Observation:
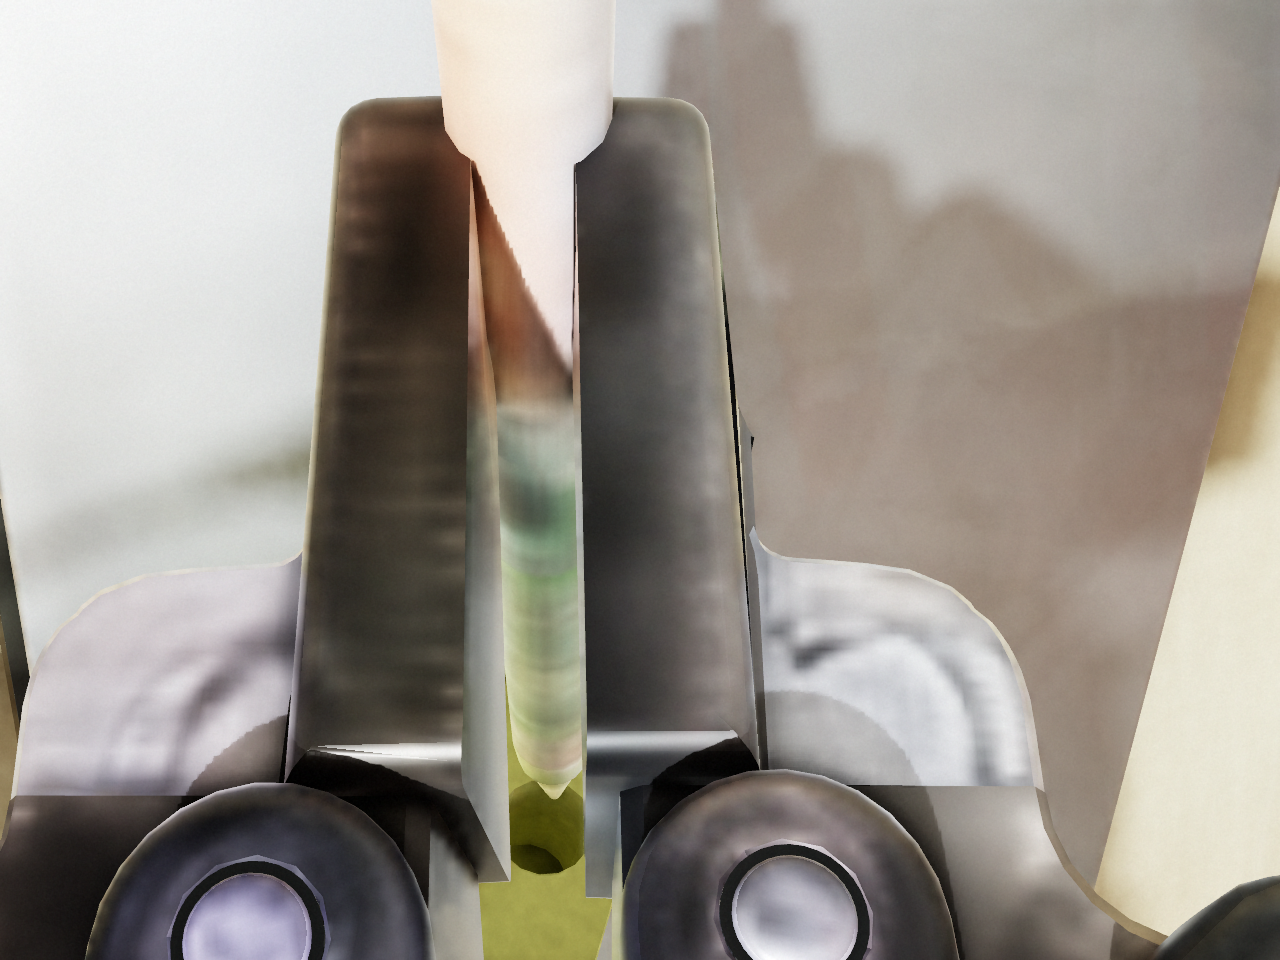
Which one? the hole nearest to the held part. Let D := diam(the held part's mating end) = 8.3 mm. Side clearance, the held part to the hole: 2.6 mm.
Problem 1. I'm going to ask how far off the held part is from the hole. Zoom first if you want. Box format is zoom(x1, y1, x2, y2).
zoom(400, 640, 720, 960)
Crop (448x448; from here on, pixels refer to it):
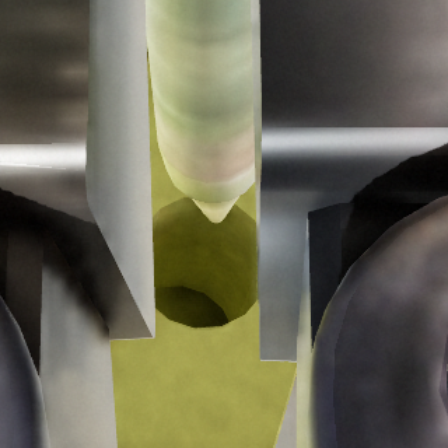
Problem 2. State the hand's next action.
Swing the held part's rear end 6° right and 3° to the far side, pivoting on its leading end. Move the held part 8 mm to the far side. Then push it straight in.
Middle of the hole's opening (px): (202, 260)
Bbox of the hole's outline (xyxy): [134, 195, 270, 328]
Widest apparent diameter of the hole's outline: 136 px
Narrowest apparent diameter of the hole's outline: 130 px
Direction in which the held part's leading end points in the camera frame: [-0.04, 0.50, 0.86]
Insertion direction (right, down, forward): [-0.16, 0.51, 0.85]
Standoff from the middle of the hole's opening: 36 mm
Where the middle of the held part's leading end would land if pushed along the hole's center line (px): (176, 337)
